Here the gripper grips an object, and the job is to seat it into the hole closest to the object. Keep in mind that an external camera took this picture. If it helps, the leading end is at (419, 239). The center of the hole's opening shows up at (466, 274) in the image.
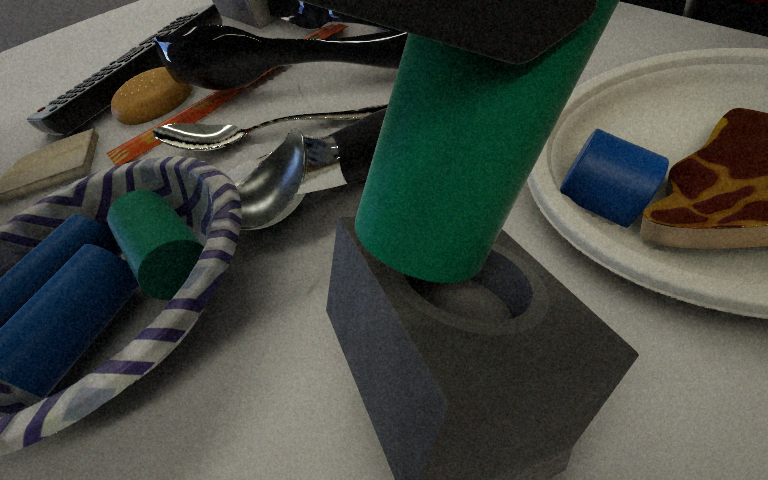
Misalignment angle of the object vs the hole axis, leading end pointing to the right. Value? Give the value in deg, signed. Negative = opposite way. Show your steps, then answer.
Leading end at (419, 239)
30 mm back along its center line: (471, 107)
If it were straight, that would be at (454, 102)
The difference has a component of 17.4 px to the right
At about 5.51 px/mm, that's 17.4 / 5.51 = 3.2 mm
Its back end leans asin(3.2 / 30) = 6° that way, so its leading end points to the left
=> -6
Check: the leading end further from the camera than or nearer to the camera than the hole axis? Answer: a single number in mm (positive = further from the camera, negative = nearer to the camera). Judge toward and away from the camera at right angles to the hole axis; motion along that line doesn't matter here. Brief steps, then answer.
Leading end at (419, 239), hole at (466, 274)
Gap along the axis ≈ 8.2 mm
Pushed straight in, it lands at (411, 269)
Its miss has a component of 11.6 px nearer to the camera
Scale that way ≈ 2.44 px/mm
Offset = 11.6 / 2.44 = 4.8 mm
=> -4.8
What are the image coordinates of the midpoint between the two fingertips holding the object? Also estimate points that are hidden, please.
(496, 21)
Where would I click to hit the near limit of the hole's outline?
(458, 316)
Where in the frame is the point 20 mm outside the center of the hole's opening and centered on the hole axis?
(492, 199)
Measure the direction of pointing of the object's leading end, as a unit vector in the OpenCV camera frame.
[-0.27, 0.80, 0.53]
